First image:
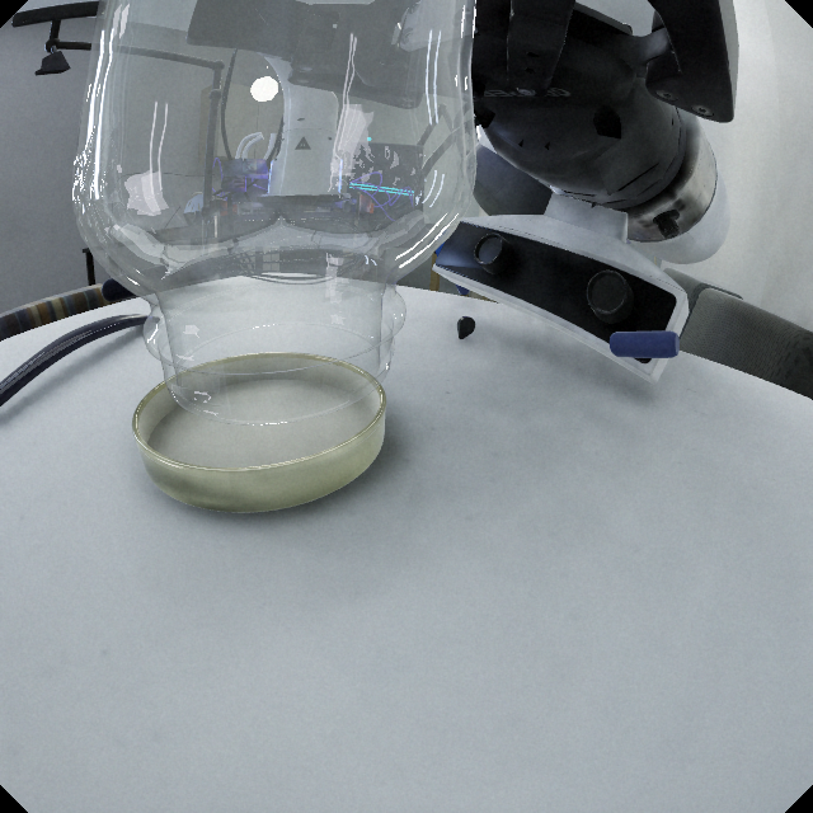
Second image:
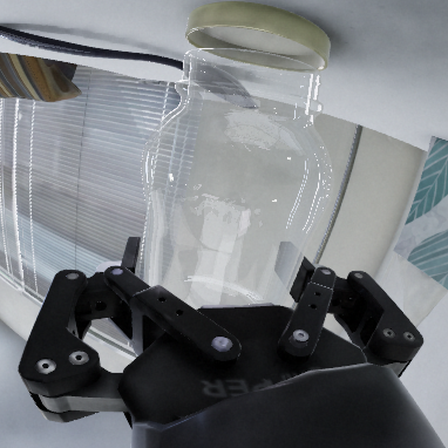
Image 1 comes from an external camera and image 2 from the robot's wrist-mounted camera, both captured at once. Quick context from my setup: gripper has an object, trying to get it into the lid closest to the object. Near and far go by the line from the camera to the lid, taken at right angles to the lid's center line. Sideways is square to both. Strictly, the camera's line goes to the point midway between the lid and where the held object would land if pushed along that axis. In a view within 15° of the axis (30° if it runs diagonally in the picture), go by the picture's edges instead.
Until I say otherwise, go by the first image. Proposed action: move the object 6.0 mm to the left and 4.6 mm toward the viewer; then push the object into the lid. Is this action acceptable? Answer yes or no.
No. Tilt the object's back end 5.5° away from the viewer, pivoting on its leading end. Then make that move, and slide it straight in.
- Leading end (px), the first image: (277, 361)
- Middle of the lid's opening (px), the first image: (257, 394)
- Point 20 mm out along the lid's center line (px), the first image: (251, 316)
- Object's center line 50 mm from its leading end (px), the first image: (271, 160)
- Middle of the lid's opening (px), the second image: (256, 51)
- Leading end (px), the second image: (253, 61)
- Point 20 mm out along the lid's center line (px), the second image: (249, 92)
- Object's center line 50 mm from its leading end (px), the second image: (238, 171)
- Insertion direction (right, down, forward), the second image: [0.16, -0.93, -0.34]
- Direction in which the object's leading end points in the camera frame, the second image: [0.07, -0.92, -0.39]
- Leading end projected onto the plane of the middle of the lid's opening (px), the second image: (255, 47)
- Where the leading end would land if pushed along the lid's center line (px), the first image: (279, 384)

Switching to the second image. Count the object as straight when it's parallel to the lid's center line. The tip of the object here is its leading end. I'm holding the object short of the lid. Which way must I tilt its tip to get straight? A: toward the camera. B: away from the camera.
B
